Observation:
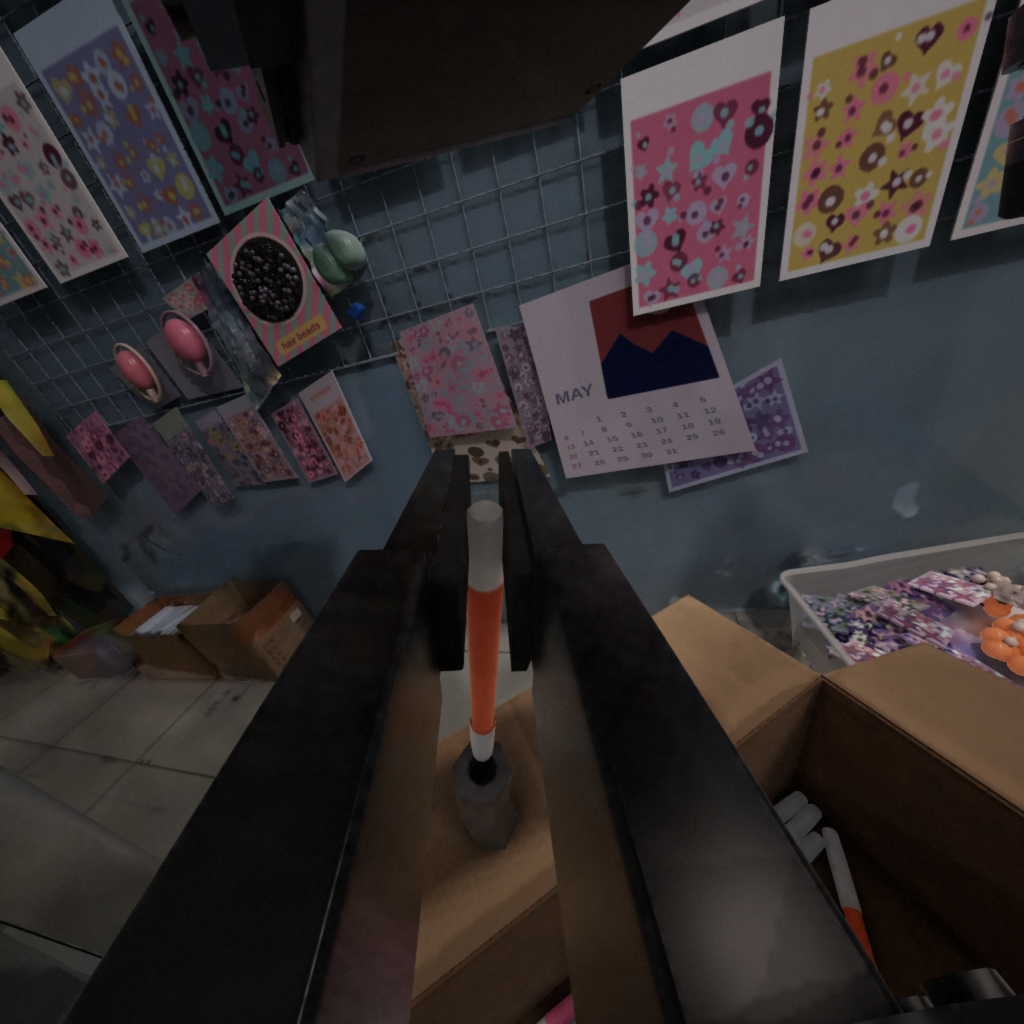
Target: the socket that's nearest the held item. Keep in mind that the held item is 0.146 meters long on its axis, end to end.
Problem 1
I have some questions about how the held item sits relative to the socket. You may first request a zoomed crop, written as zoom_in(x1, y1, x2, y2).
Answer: zoom_in(440, 690, 540, 790)
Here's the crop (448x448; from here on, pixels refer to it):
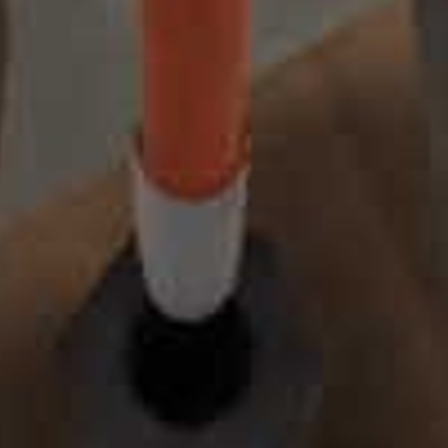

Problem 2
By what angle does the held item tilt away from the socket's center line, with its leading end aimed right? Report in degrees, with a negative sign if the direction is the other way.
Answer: 0

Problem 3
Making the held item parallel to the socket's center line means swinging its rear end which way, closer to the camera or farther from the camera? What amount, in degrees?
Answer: farther, 9°

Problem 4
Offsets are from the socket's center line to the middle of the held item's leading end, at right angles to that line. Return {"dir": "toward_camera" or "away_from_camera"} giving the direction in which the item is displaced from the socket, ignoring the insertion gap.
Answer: {"dir": "away_from_camera"}

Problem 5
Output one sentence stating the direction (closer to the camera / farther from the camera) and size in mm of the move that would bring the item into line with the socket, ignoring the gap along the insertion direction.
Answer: Move it 2.5 mm closer to the camera.
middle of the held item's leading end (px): x=190, y=273
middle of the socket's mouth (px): x=189, y=350
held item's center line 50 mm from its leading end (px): x=192, y=94
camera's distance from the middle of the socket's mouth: 20.3 cm
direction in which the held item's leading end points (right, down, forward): [-0.06, 0.73, 0.68]
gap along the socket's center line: 11.0 mm
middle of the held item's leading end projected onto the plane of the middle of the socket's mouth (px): x=188, y=322
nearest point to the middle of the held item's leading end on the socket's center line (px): x=191, y=302
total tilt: 9°
